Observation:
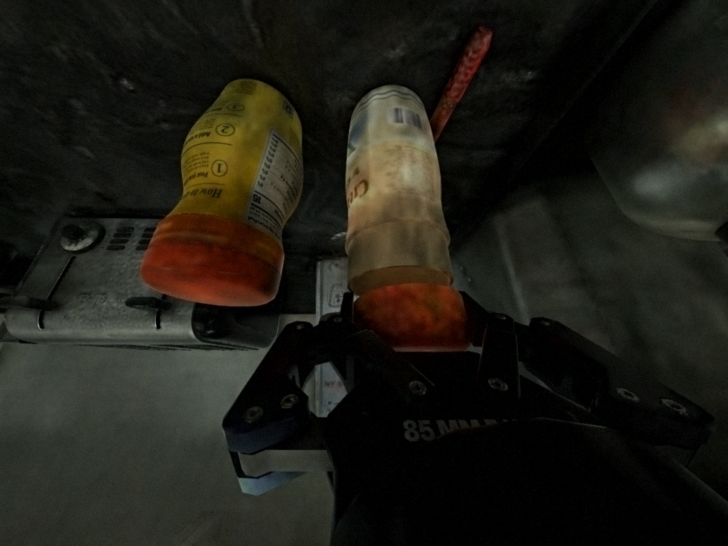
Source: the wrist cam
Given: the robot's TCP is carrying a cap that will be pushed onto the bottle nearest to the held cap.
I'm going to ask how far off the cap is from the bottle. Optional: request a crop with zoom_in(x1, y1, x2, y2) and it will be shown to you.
zoom_in(300, 230, 480, 410)
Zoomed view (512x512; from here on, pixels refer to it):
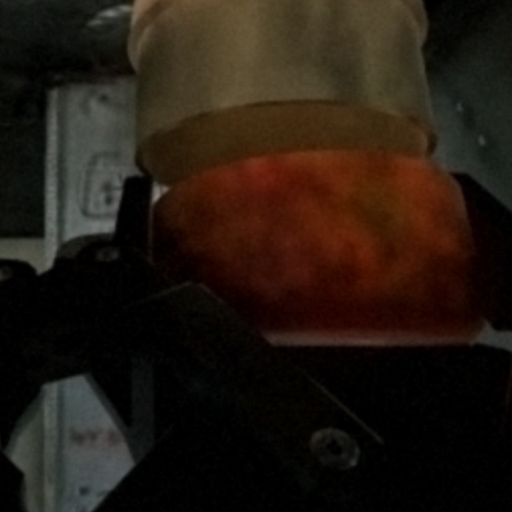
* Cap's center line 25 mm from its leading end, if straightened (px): (307, 319)
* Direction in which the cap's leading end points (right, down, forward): [-0.01, -0.88, 0.48]
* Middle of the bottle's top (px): (280, 161)
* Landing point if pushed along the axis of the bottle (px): (296, 178)

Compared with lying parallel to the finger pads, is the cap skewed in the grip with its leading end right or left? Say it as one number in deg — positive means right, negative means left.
0
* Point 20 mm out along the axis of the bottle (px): (286, 245)

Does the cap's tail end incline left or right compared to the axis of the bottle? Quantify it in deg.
Right, 2 deg

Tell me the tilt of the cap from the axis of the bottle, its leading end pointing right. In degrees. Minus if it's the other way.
-2
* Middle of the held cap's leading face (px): (299, 214)

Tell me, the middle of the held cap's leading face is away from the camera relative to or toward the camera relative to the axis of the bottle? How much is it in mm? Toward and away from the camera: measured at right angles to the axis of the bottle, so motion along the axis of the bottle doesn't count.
Away, 14 mm

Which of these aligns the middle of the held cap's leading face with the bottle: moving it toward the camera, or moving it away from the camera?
Toward

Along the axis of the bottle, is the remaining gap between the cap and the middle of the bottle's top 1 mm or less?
No
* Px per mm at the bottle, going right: 4.3
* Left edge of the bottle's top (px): (137, 170)

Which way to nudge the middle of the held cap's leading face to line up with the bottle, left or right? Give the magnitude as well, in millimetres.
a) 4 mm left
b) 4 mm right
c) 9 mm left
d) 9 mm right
a

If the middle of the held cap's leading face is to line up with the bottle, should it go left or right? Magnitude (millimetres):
Left, 4 mm
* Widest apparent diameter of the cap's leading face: 312 px
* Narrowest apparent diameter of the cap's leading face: 105 px
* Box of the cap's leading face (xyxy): [149, 149, 460, 257]
